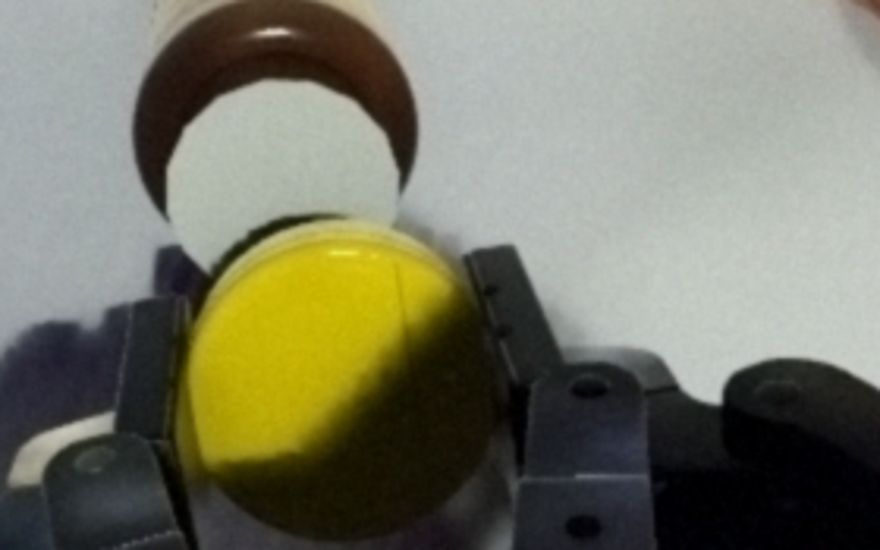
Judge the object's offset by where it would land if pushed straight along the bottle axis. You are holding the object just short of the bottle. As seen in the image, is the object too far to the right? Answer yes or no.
Yes
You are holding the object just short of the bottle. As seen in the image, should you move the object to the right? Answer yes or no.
No
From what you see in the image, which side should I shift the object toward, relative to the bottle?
The left
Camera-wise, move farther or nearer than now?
Nearer
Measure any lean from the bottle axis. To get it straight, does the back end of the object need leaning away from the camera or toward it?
Away from the camera
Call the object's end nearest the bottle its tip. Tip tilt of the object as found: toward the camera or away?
As found, the tip is tilted 11.6° away from the camera.
